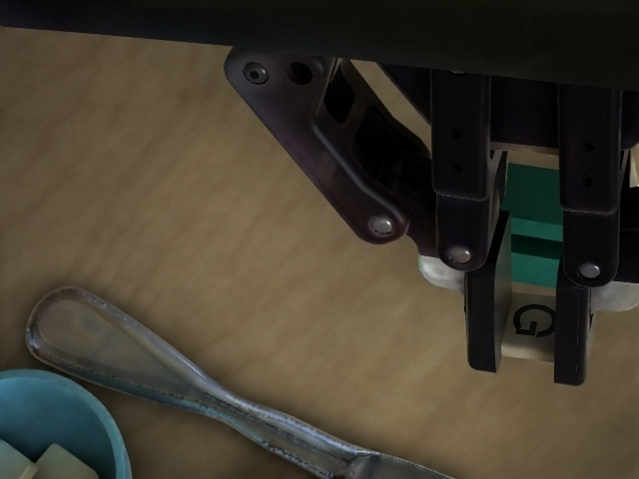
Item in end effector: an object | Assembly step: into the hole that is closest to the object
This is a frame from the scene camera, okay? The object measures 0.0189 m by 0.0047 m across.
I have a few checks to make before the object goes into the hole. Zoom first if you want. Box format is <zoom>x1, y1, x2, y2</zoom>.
<zoom>369, 130, 639, 400</zoom>
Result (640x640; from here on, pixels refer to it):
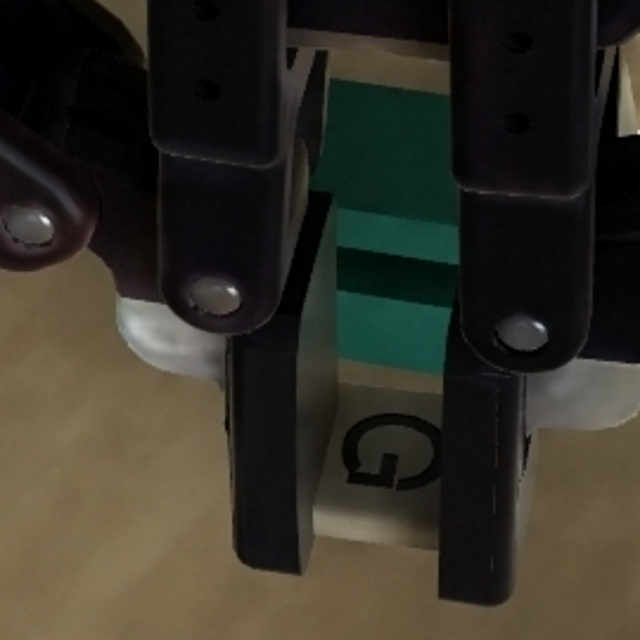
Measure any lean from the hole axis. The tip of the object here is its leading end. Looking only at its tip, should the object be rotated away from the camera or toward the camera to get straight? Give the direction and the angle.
Away from the camera, 6.3°
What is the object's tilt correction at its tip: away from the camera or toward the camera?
The tip needs 6.3° away from the camera.
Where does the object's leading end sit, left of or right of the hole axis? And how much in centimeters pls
Right, 0.24 cm
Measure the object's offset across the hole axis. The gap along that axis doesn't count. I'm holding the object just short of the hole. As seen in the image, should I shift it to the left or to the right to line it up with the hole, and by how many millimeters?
To the left, 2.4 mm
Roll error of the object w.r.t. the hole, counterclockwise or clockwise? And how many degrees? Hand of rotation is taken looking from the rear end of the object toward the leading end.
Counterclockwise, 3.7 degrees
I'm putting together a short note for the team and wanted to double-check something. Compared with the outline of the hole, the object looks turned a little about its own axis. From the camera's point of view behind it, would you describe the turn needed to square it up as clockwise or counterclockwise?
Clockwise
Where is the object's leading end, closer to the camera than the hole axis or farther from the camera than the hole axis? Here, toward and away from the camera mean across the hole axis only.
Closer
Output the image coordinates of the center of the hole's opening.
(411, 280)
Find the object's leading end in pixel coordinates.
(407, 398)
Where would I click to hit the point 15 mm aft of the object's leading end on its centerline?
(387, 505)
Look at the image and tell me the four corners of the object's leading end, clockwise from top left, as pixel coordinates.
(322, 375), (494, 395), (493, 422), (323, 401)
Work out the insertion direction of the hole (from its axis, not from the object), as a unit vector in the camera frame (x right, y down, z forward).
[0.27, -0.66, 0.70]
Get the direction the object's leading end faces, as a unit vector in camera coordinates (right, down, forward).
[0.25, -0.74, 0.63]
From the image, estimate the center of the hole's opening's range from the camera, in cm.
36.7 cm
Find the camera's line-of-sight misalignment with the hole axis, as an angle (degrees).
42.8 degrees
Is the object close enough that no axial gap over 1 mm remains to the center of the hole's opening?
No
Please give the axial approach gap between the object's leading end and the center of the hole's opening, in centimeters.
2.63 cm
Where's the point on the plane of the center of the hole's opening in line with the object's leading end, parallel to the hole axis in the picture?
(441, 243)
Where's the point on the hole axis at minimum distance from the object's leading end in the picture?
(377, 435)
